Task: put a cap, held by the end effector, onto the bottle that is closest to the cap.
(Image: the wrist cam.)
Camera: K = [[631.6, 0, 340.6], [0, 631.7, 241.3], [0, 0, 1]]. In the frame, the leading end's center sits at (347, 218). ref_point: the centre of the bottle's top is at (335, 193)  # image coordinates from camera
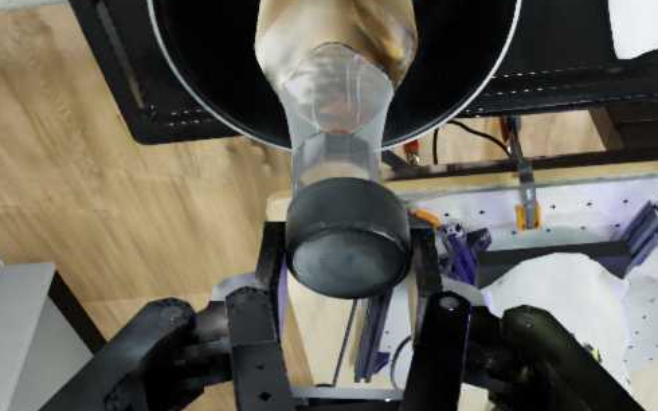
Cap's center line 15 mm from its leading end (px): (348, 254)
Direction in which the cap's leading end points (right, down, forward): [-0.01, -0.76, 0.64]
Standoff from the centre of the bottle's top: 32.2 mm
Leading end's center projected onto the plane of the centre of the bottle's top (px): (345, 153)
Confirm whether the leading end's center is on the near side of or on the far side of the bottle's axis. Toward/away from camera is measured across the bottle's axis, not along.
Near side
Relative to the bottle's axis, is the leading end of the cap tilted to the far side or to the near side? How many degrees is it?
Near side, 1°
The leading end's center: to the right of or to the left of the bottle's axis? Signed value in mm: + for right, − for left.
3.9
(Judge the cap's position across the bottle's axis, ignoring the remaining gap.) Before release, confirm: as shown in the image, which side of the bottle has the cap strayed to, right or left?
Right
